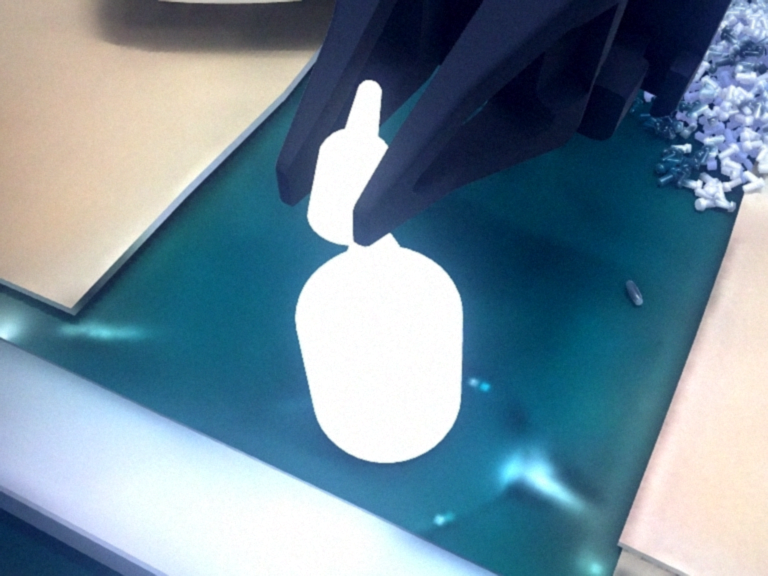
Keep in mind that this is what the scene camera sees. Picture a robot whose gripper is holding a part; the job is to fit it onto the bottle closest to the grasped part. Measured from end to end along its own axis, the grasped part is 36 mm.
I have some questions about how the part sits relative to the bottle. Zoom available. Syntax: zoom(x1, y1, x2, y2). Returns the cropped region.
zoom(170, 50, 490, 370)
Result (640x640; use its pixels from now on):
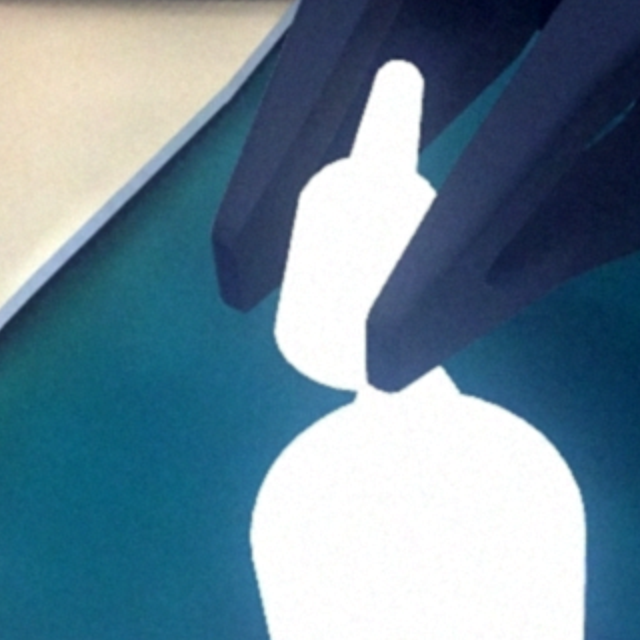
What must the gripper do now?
Tilt the part's upper end 14° to the left and 4° toward the viewer, pivoting on its leading end. Shift the part 6.3 mm to the right and 5.8 mm away from the viewer. Then slide it straight on.
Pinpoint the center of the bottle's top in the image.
[407, 397]
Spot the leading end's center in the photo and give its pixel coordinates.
[348, 337]
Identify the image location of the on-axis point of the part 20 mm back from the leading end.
[378, 202]
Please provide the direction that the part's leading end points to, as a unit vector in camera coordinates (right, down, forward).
[-0.19, 0.67, 0.72]
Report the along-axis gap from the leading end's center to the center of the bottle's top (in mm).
18.3
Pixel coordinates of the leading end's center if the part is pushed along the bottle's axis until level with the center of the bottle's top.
[360, 437]
